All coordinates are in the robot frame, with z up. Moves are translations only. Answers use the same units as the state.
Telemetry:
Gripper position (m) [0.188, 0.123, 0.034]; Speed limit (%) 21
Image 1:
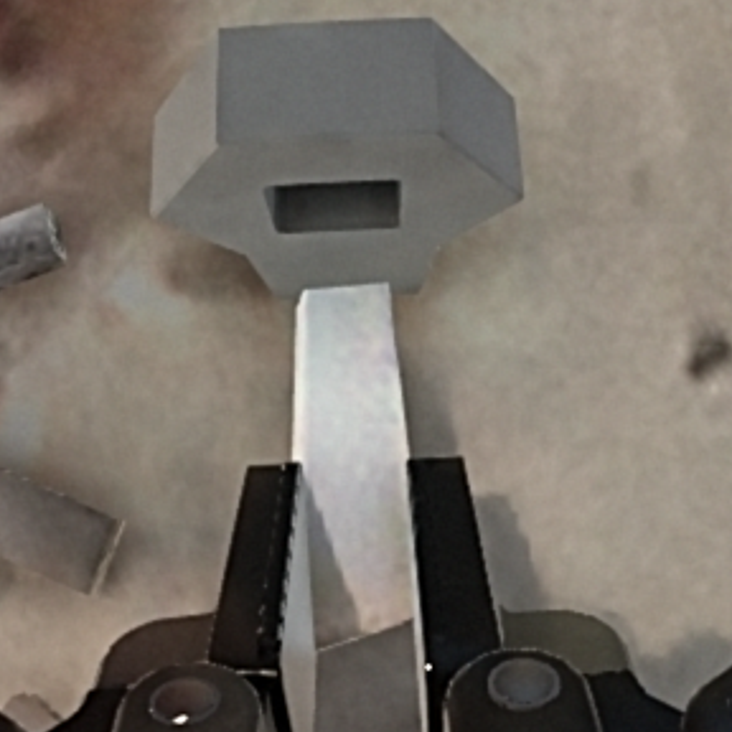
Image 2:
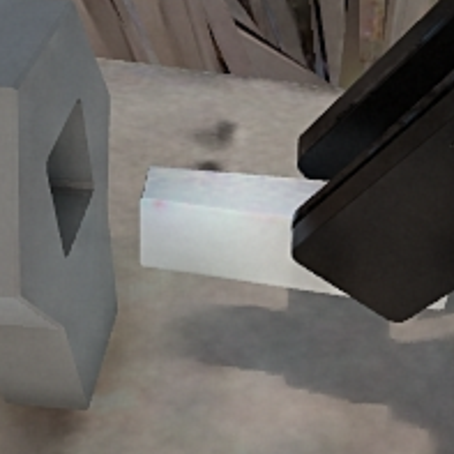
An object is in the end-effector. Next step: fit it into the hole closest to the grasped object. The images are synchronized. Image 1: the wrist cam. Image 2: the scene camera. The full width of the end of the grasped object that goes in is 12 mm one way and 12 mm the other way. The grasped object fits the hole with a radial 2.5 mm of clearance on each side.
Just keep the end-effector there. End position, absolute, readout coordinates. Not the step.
[0.188, 0.123, 0.034]
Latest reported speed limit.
21%
